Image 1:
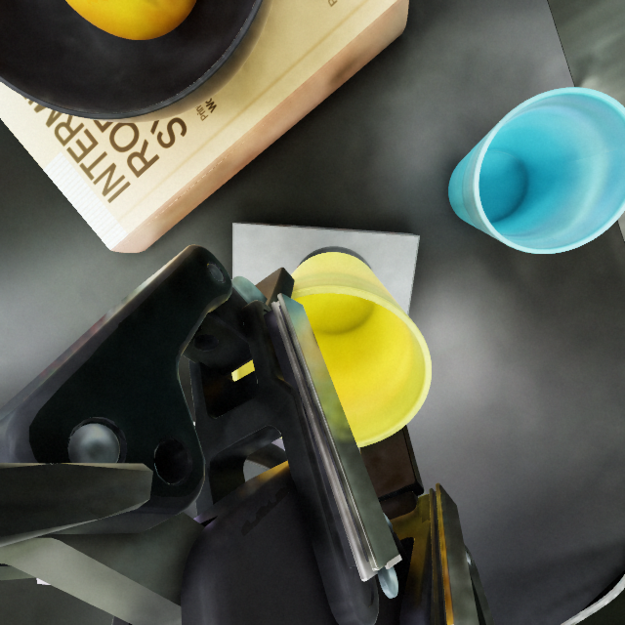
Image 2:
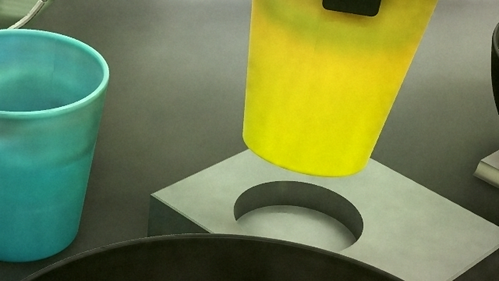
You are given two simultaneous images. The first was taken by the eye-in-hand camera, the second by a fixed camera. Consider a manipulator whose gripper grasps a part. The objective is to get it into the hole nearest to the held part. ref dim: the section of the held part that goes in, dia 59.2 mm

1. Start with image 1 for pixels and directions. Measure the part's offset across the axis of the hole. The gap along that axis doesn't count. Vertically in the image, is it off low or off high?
High
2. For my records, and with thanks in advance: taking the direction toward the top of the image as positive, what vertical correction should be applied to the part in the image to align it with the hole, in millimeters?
-3 mm
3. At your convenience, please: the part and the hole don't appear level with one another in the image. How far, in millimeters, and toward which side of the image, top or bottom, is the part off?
Toward the top, 3 mm
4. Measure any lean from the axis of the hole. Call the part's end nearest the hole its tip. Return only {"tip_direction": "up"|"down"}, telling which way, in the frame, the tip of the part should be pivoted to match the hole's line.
{"tip_direction": "down"}
